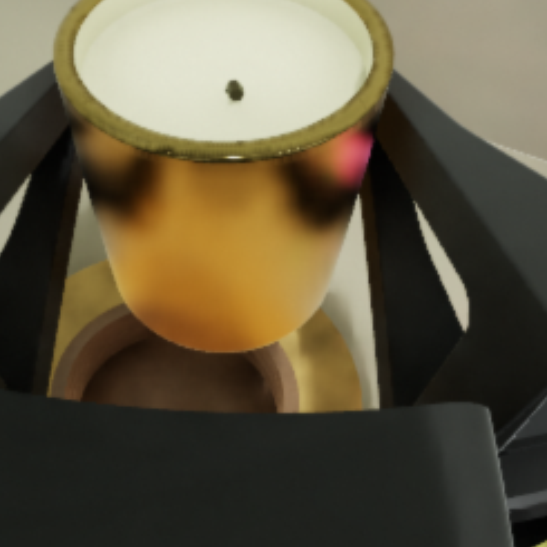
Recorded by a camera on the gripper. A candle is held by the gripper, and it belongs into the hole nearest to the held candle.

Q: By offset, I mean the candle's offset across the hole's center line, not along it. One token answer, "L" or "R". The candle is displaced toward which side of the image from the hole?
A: R
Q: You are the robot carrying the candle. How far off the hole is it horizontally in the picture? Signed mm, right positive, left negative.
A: +12 mm
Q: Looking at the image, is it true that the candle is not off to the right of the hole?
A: No
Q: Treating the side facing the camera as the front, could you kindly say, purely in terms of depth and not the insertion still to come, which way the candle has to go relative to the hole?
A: Toward the front
